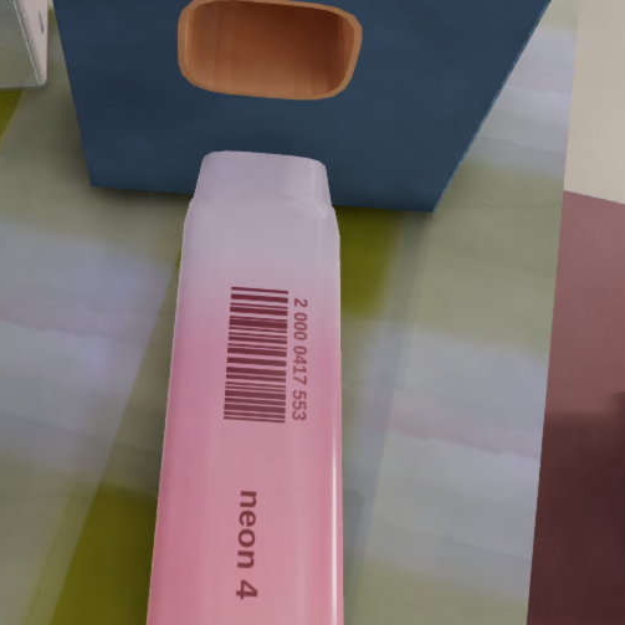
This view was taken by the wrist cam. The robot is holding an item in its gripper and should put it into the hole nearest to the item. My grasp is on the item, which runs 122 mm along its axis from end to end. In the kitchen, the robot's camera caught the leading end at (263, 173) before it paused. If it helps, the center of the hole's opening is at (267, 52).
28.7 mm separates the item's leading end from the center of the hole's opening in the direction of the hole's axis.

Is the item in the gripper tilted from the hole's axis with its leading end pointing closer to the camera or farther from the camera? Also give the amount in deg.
Closer, 2.6 deg
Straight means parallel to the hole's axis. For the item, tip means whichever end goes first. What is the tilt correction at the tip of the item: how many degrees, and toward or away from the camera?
2.6° away from the camera
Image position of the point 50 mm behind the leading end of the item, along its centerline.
(251, 457)
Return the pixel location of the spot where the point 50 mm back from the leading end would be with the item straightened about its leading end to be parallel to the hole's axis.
(254, 453)
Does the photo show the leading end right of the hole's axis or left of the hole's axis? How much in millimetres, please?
0 mm
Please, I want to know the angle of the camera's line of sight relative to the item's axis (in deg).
51.7 deg
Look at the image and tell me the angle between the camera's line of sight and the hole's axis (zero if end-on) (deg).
40.1 deg
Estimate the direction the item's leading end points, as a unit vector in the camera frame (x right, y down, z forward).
[0.05, -0.94, 0.33]
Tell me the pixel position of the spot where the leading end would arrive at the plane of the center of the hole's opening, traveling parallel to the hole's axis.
(267, 51)
